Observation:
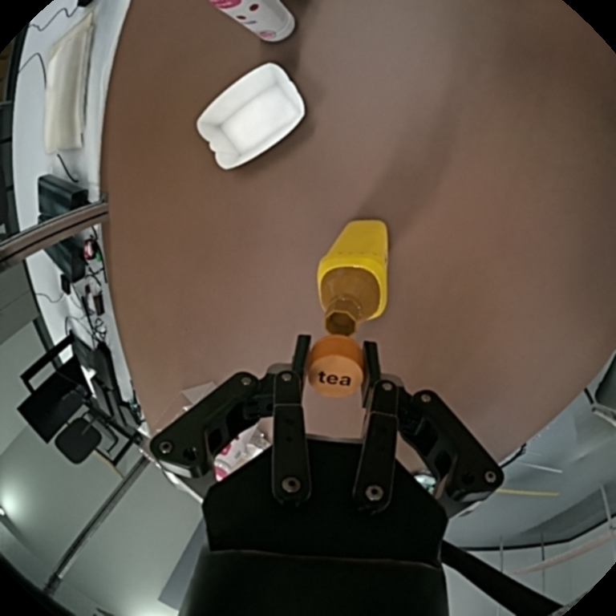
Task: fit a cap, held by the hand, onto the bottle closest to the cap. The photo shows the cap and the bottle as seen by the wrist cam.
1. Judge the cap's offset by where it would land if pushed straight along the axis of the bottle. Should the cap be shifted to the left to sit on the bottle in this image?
Yes
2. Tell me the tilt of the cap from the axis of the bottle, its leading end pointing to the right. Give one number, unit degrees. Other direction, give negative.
-8.7
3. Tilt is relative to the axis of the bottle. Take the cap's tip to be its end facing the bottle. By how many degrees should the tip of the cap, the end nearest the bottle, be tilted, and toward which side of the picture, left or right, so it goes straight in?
8.7° to the right
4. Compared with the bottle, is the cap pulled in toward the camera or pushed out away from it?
Pulled in
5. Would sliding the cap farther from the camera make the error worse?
No
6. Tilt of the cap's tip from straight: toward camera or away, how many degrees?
Away, 4.8°
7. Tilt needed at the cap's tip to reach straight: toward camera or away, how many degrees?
Toward, 4.8°
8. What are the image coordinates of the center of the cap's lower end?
[336, 355]
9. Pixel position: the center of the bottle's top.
[340, 325]
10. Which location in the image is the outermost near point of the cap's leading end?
[342, 334]
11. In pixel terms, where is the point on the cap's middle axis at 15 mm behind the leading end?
[335, 371]
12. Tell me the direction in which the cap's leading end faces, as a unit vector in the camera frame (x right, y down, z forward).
[0.11, -0.46, 0.88]
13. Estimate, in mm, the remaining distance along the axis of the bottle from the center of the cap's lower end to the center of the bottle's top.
35.7 mm
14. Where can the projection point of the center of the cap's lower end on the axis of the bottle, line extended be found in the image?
[329, 357]
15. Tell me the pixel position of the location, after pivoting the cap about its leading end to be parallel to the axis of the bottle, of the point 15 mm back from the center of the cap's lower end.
[331, 371]
